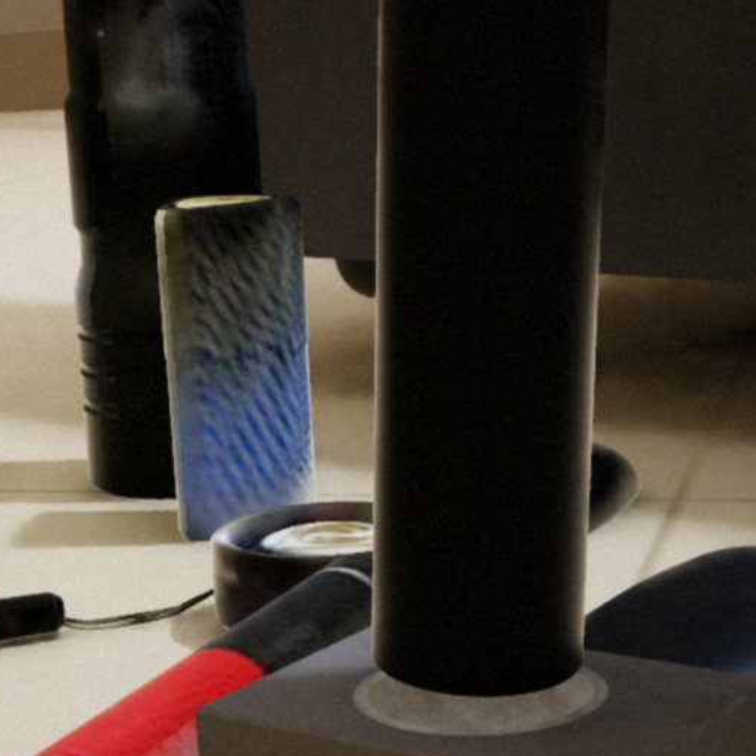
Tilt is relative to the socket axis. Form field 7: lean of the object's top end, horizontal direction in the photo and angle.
Right, 4°
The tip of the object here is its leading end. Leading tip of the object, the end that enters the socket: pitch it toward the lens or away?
Toward the lens
